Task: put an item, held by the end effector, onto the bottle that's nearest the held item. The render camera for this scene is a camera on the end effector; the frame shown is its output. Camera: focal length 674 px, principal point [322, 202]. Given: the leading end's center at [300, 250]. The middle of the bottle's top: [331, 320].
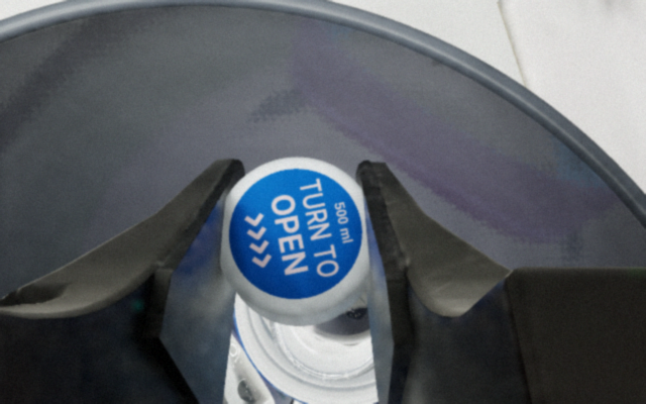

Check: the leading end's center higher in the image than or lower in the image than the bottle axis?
higher
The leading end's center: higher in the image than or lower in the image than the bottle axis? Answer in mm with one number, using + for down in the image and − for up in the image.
-15.2
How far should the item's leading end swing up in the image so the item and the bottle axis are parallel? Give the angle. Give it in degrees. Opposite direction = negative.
12
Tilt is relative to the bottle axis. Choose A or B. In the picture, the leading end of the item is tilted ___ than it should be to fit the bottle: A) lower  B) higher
A
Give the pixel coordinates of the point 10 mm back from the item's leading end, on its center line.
[297, 239]
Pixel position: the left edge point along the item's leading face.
[225, 249]
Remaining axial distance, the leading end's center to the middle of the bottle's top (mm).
Unclear from nearly end-on: about 3 to 19 mm. A look from the side would help.
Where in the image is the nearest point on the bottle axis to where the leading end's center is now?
[330, 324]
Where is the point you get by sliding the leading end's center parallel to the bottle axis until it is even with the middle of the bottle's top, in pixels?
[303, 250]
